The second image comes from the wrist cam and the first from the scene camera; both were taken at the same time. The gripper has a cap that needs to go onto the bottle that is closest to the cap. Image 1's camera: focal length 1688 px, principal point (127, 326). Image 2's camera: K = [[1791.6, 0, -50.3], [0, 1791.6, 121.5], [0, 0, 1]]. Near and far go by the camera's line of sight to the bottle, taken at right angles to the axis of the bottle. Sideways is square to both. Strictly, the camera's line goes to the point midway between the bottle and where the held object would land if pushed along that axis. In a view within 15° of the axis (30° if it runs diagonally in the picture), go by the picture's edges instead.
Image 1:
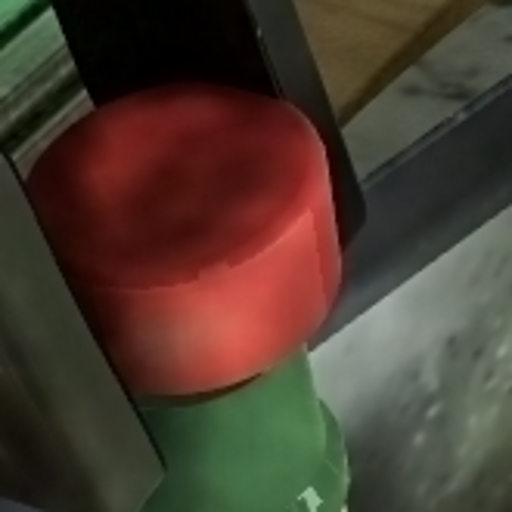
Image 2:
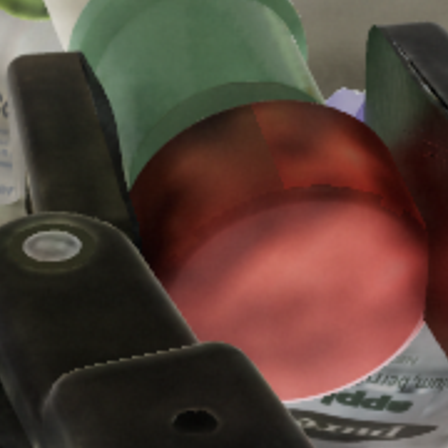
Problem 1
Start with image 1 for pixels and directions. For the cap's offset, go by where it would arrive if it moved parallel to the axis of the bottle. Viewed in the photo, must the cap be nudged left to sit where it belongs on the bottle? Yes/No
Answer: Yes
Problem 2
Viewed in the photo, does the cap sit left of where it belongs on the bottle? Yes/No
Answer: No
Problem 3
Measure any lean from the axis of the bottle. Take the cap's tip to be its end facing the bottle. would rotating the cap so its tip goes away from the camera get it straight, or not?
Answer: no
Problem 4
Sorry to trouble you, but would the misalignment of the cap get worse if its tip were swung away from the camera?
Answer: Yes
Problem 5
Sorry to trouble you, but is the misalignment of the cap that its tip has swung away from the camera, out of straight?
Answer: Yes
